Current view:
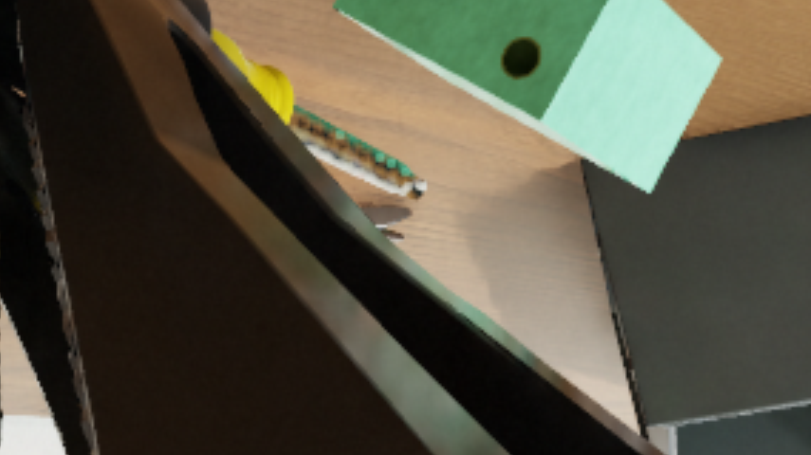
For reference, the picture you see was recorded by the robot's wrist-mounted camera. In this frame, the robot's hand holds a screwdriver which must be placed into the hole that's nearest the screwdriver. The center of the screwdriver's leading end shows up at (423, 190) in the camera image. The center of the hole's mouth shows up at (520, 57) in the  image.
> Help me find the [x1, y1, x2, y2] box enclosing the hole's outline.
[503, 39, 538, 76]
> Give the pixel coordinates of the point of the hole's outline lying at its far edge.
(506, 50)
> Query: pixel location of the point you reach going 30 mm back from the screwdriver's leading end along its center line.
(328, 143)
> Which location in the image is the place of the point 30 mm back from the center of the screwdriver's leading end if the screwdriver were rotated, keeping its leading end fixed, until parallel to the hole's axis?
(308, 134)
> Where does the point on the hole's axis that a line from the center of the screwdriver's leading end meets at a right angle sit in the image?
(471, 21)
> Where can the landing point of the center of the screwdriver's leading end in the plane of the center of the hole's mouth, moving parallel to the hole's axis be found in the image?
(478, 217)
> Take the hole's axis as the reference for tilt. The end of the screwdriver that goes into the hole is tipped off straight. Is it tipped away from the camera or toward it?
away
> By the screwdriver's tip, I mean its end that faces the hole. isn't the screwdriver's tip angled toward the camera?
no
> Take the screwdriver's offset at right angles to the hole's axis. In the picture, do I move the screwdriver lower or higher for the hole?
Move it higher in the picture.
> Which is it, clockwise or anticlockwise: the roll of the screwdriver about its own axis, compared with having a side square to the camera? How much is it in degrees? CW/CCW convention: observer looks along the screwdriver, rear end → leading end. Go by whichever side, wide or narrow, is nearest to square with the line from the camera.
Hard to tell from this view: probably between 10° clockwise and 19° anticlockwise. A closer look or another angle would help.
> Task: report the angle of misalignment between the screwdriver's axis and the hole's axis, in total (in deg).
7°
